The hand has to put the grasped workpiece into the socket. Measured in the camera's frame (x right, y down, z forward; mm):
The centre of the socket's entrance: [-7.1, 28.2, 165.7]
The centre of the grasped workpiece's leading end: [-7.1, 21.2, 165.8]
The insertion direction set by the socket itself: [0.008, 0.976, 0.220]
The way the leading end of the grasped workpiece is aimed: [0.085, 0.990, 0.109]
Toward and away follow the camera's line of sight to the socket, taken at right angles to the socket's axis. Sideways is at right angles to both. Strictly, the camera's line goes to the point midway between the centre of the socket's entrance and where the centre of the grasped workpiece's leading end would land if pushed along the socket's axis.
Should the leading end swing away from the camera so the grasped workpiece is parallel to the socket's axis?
Yes
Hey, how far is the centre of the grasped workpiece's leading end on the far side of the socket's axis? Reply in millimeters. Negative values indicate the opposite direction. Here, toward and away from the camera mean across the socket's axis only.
+1.6
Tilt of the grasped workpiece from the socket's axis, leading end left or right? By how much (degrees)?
4 deg right
